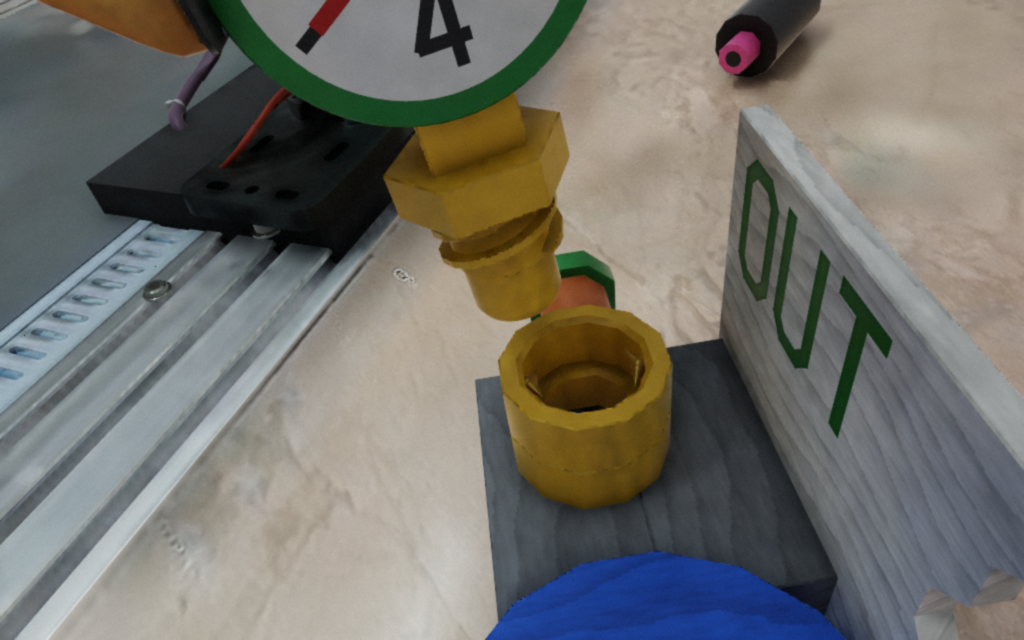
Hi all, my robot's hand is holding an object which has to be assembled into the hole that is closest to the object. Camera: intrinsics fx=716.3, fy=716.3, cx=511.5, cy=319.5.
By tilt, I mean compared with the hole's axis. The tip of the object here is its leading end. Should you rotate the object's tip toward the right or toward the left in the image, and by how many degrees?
Toward the left, 7.4°
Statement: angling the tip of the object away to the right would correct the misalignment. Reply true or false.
false
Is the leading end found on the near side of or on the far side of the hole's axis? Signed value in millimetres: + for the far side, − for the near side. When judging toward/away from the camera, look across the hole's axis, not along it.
7
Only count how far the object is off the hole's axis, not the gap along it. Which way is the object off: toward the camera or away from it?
Away from the camera, 7 mm.
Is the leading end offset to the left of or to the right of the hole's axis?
left
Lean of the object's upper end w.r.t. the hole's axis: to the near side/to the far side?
far side
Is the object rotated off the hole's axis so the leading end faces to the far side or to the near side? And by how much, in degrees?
near side, 3.3°
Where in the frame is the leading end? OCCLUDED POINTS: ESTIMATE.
(520, 297)
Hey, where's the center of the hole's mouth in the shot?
(582, 361)
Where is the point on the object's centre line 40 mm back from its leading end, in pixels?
(448, 70)
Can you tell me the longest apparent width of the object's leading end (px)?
85 px
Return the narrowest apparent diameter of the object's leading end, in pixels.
50 px
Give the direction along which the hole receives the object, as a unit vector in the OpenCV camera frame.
[0.13, 0.74, 0.66]
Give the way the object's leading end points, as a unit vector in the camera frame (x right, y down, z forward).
[0.25, 0.75, 0.61]
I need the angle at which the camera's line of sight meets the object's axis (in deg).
54.0°
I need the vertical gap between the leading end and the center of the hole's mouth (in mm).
10 mm
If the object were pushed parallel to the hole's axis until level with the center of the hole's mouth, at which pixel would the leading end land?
(527, 340)
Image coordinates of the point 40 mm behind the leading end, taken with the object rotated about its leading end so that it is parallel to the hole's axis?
(485, 69)
